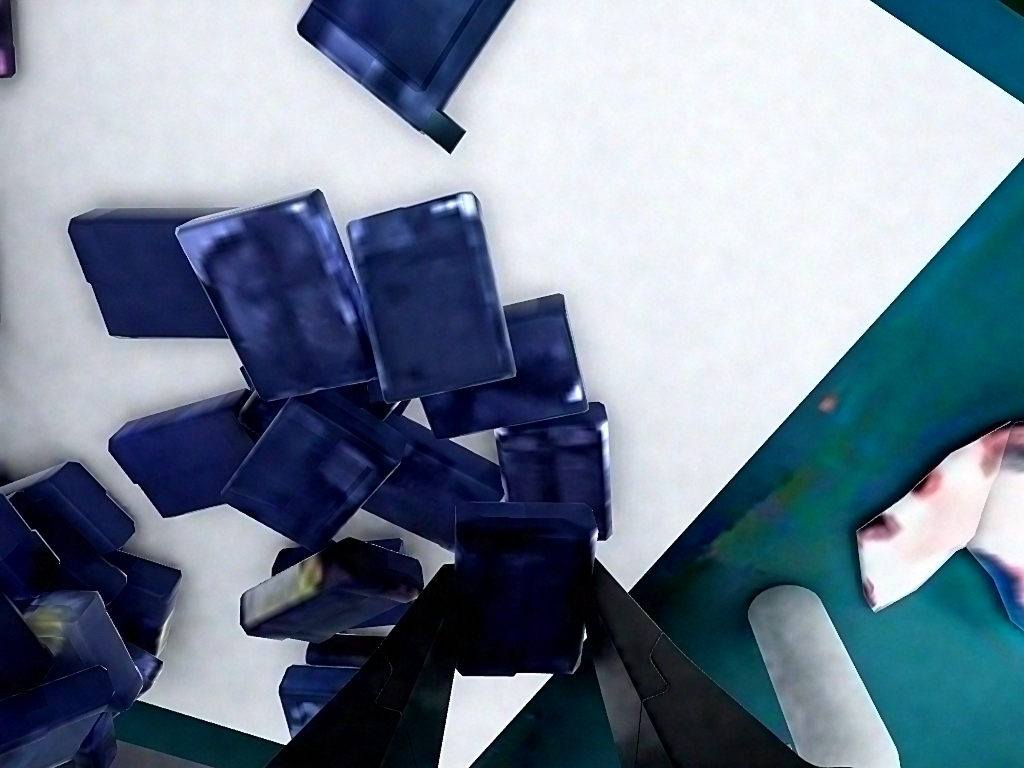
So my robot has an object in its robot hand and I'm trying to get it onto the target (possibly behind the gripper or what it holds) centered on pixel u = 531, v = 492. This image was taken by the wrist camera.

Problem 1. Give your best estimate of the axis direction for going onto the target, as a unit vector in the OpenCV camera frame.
[0.04, -0.49, 0.87]
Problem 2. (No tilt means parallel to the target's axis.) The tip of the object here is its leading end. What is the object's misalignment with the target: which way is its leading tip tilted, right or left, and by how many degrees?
Left, 5 degrees
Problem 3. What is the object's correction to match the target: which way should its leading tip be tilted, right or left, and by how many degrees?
Right, 5 degrees
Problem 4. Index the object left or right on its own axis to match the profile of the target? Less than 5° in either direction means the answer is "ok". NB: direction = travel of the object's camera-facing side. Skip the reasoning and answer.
left
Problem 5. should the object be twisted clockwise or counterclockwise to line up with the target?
counterclockwise
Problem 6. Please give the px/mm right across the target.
3.2
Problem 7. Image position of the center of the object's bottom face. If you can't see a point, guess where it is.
(517, 572)
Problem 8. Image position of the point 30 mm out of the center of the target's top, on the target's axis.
(530, 566)
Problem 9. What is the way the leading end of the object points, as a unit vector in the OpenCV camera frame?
[-0.05, -0.41, 0.91]
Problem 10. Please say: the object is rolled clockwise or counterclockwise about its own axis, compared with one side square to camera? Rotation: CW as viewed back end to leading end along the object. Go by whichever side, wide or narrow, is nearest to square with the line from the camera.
clockwise
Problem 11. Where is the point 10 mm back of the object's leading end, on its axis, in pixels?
(520, 600)
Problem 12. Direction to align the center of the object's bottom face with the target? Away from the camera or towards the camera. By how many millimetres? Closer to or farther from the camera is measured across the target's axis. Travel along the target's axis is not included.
1.9 mm towards
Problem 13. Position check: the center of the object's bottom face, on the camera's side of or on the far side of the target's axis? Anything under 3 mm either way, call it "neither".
neither
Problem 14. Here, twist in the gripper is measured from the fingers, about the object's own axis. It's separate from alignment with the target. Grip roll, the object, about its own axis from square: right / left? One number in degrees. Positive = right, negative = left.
6
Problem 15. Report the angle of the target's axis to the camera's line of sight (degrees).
40
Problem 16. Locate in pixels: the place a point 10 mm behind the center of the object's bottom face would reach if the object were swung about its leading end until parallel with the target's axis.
(516, 602)
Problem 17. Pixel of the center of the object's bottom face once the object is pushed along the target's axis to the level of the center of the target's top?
(521, 497)
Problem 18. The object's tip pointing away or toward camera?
away
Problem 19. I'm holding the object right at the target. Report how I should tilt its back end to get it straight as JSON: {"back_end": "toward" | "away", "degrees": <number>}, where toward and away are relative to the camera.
{"back_end": "away", "degrees": 5}
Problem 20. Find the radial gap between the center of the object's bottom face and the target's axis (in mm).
3.8
